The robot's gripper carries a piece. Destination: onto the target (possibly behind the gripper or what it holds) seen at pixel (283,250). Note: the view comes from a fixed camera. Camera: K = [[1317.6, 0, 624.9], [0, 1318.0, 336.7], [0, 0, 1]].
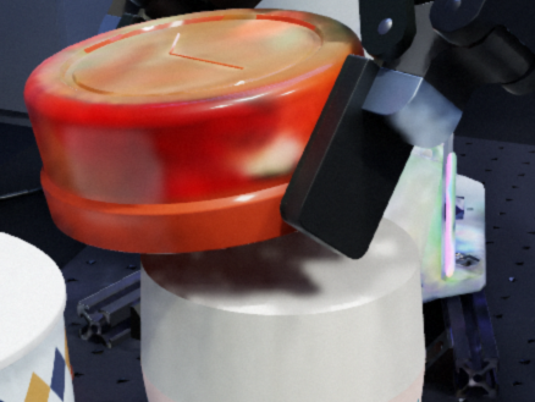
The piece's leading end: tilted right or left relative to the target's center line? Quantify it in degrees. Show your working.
Leading end at [225, 181]
30 mm back along its center line: [197, 54]
If it were straight, that would be at [217, 54]
The difference has a component of 21.0 px left
At about 4.79 px/mm, that's 21.0 / 4.79 = 4.4 mm
Its upper end leans asin(4.4 / 30) = 8° that way, so its leading end points right
=> right, 8 deg
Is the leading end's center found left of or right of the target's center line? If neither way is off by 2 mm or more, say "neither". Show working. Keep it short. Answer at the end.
Leading end at [225, 181], target at [283, 250]
Gap along the axis ≈ 13.0 mm
Pushed straight on, it lands at [228, 233]
Its miss has a component of 53.9 px left
Scale that way ≈ 4.46 px/mm
Offset = 53.9 / 4.46 = 12.1 mm
=> left
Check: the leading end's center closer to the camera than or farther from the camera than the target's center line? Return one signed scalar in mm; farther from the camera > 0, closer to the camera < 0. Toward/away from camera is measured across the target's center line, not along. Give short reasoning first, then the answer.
Leading end at [225, 181], target at [283, 250]
Gap along the axis ≈ 13.0 mm
Pushed straight on, it lands at [228, 233]
Its miss has a component of 18.3 px farther from the camera
Scale that way ≈ 1.84 px/mm
Offset = 18.3 / 1.84 = 9.9 mm
=> 9.9
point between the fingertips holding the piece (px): [182, 237]
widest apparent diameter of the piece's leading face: 341 px
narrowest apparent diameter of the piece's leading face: 122 px
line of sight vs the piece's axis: 69 deg
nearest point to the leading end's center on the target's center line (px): [281, 198]
